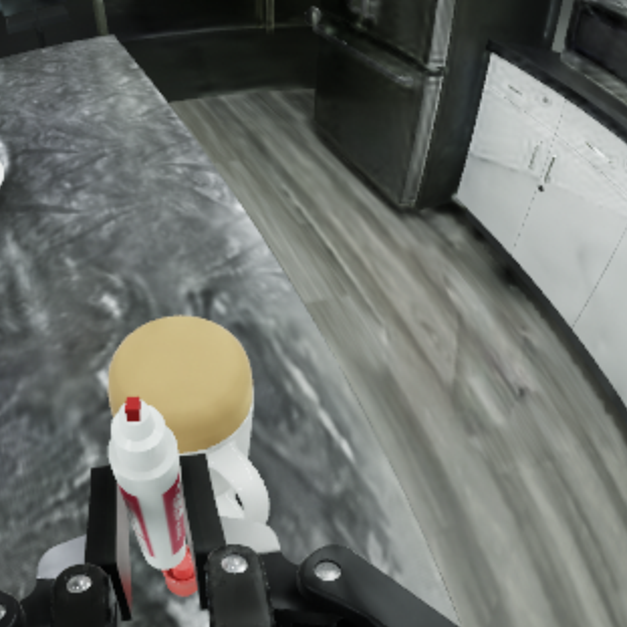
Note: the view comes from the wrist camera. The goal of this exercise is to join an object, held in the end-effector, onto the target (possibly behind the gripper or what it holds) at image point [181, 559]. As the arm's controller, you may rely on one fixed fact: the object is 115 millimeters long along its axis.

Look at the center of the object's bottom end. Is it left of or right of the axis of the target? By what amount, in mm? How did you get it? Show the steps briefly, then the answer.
Leading end at (164, 549), target at (181, 559)
Gap along the axis ≈ 22.1 mm
Pushed straight on, it lands at (168, 568)
Its miss has a component of 14.5 px left
Scale that way ≈ 2.3 px/mm
Offset = 14.5 / 2.3 = 6.3 mm
Answer: 6.3 mm left
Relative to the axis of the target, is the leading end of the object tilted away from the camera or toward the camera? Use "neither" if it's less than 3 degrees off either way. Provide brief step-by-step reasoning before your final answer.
If it were straight, the object would be seen about 22° from end-on
It's seen about 16° from end-on
Its tail end leans 22 - 16 = 6° toward the camera, so its leading end points away from the camera
Answer: Away
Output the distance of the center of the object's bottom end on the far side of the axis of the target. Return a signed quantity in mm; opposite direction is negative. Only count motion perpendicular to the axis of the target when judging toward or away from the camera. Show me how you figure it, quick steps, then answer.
Leading end at (164, 549), target at (181, 559)
Gap along the axis ≈ 22.1 mm
Pushed straight on, it lands at (168, 568)
Its miss has a component of 6.0 px toward the camera
Scale that way ≈ 2.15 px/mm
Offset = 6.0 / 2.15 = 2.8 mm
Answer: -2.8
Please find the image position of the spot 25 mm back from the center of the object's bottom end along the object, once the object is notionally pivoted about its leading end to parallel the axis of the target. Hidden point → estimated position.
(159, 523)
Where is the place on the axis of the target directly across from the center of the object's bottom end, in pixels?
(179, 540)
